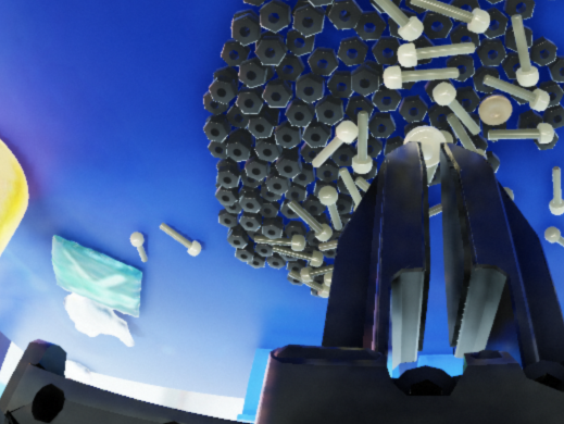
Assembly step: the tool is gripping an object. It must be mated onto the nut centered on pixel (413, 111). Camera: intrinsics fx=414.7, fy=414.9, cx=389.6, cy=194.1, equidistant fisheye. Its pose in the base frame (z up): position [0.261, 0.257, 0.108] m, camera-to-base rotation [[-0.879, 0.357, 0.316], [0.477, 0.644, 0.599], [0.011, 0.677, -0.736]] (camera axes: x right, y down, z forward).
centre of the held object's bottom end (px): (424, 145)
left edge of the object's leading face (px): (403, 148)
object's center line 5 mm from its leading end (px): (426, 153)
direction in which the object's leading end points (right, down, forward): [0.01, -0.50, 0.87]
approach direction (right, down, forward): [-0.01, -0.68, 0.74]
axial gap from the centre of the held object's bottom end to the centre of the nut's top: 12.7 mm
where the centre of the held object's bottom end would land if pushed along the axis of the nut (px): (421, 120)

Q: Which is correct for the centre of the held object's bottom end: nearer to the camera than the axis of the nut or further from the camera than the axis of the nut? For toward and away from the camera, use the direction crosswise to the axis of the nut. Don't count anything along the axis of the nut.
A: further

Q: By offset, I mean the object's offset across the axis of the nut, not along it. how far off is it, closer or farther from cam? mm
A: farther, 3.3 mm

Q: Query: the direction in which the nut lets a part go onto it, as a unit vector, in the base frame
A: [0.00, 0.00, -1.00]

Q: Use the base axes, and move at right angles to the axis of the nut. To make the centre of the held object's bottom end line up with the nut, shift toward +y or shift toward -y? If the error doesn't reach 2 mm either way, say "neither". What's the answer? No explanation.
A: -y

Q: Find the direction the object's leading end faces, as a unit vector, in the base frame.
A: [0.09, 0.20, -0.98]

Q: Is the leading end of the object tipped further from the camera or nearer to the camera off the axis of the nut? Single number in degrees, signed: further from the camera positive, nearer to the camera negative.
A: 12.8
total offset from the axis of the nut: 3.8 mm
